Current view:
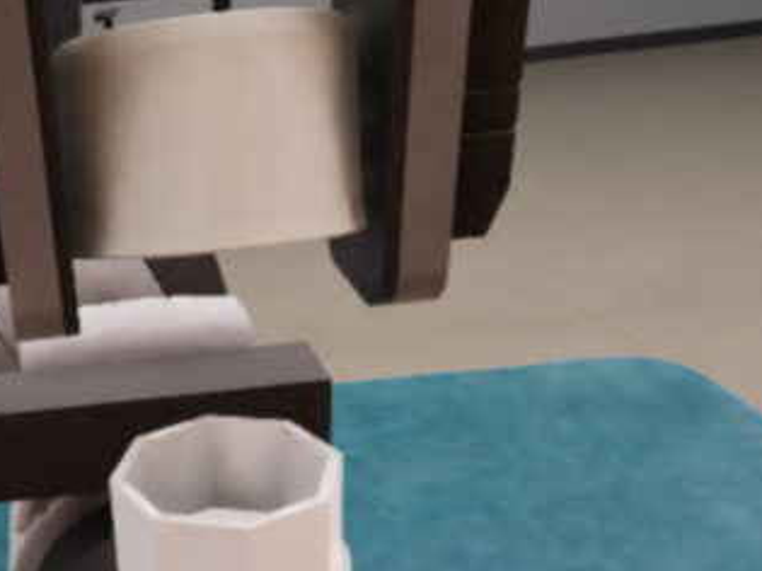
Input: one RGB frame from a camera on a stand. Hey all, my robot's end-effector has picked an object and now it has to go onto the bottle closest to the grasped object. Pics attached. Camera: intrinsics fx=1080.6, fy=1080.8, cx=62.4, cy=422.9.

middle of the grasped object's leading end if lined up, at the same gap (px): (217, 254)
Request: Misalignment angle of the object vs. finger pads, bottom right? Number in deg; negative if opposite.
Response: 0
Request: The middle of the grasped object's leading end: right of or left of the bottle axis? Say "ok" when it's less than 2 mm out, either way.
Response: ok
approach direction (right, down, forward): [0.10, 0.89, 0.45]
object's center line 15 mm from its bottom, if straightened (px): (205, 97)
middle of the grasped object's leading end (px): (211, 240)
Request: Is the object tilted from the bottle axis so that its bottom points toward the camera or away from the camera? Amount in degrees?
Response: 13° toward
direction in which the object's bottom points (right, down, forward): [0.10, 0.97, 0.23]
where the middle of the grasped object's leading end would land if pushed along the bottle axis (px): (219, 445)
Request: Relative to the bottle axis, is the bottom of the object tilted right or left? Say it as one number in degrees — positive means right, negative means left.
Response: 2
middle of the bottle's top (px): (225, 466)
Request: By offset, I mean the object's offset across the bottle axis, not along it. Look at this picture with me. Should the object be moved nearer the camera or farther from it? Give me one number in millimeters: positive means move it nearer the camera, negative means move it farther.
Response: +5.0 mm
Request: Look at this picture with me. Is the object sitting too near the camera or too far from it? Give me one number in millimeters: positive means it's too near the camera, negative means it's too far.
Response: -5.0 mm
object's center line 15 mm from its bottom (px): (201, 95)
